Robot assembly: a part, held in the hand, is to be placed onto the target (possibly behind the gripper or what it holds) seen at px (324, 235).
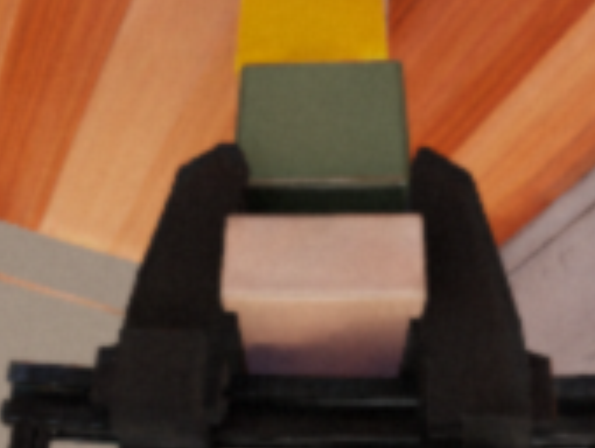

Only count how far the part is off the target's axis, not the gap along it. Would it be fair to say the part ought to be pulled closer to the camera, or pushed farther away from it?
pushed
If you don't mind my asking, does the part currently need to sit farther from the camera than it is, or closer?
farther
